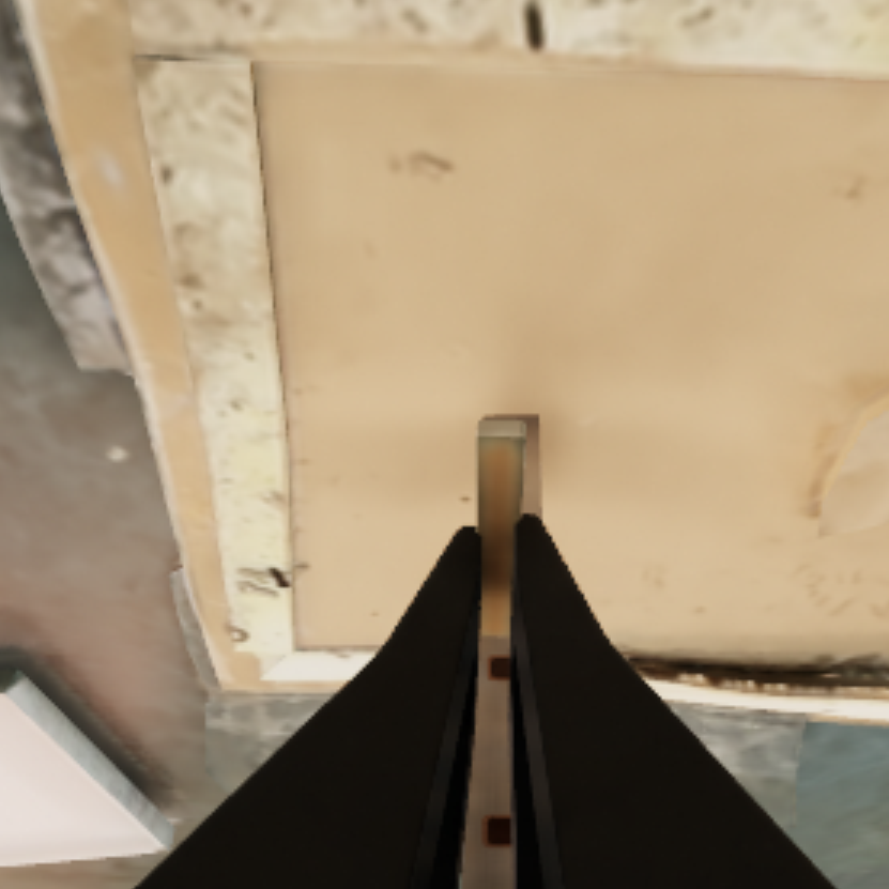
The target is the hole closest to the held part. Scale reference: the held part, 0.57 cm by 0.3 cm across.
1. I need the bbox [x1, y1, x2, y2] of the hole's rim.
[490, 657, 529, 679]

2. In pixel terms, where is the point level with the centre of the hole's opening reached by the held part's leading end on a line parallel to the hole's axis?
(494, 694)

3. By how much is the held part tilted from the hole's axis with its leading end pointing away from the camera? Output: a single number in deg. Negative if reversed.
1

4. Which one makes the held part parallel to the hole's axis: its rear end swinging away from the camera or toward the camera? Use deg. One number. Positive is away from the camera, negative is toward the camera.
1

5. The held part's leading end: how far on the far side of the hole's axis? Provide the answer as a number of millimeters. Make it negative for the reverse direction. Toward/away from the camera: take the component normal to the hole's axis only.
-5

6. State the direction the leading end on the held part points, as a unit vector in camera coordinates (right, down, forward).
[-0.01, 0.75, 0.66]

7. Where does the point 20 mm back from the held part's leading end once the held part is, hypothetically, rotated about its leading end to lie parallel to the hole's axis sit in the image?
(496, 547)

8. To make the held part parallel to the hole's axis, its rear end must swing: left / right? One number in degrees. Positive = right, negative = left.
-1

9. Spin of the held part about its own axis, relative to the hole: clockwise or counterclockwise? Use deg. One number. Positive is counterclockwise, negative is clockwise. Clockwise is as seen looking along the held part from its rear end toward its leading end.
0

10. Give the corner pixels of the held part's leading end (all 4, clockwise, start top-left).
(476, 619), (514, 620), (514, 638), (475, 637)

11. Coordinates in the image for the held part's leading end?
(495, 629)

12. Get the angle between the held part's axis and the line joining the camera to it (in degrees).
30°

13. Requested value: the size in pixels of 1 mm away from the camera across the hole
5.6

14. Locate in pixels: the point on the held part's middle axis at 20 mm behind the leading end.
(497, 549)

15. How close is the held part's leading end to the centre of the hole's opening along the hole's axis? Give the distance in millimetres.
20 mm

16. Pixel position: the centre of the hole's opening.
(510, 668)

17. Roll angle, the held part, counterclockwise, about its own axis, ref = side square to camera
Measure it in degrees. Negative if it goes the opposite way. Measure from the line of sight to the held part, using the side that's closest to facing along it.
1
